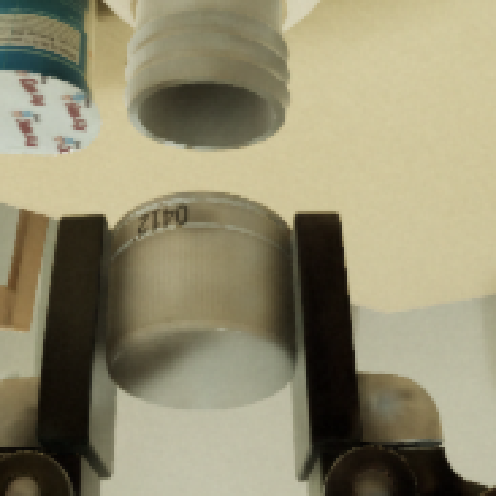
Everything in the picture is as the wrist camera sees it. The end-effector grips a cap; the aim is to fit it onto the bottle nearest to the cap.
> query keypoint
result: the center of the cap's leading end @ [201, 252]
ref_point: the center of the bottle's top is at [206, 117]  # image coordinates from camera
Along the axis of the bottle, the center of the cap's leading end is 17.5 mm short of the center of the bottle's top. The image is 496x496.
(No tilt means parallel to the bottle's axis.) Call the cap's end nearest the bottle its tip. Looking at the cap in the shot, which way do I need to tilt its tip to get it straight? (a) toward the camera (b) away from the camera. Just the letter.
a
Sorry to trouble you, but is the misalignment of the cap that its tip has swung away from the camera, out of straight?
Yes
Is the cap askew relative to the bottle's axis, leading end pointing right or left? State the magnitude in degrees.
Left, 1°
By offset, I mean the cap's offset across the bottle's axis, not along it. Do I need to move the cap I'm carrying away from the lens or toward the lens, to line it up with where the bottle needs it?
I need to move it toward the lens.
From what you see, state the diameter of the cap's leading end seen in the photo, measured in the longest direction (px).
190 px
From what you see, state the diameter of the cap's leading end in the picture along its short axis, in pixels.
113 px
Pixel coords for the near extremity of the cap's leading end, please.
[202, 189]
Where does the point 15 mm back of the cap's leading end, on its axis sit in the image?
[201, 328]
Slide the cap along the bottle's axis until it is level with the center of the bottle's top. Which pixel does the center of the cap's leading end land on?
[204, 158]
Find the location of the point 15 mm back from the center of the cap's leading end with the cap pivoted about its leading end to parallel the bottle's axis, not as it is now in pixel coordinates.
[199, 338]
